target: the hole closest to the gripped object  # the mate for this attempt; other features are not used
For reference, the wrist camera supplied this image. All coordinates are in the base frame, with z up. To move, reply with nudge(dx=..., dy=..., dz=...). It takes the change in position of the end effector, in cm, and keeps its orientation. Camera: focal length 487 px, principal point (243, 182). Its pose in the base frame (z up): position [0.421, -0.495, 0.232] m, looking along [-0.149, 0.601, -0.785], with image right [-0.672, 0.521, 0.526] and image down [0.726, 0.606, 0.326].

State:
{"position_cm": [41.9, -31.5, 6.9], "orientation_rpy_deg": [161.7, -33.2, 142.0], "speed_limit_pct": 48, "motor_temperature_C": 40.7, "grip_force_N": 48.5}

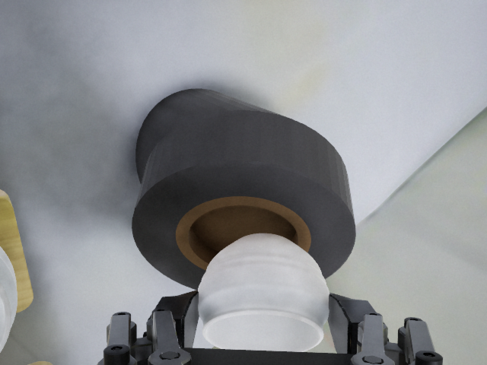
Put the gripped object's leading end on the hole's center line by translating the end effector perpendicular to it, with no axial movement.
nudge(dx=0.7, dy=-0.5, dz=-0.6)
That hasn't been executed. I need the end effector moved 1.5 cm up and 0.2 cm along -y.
nudge(dx=0.0, dy=-0.2, dz=1.5)
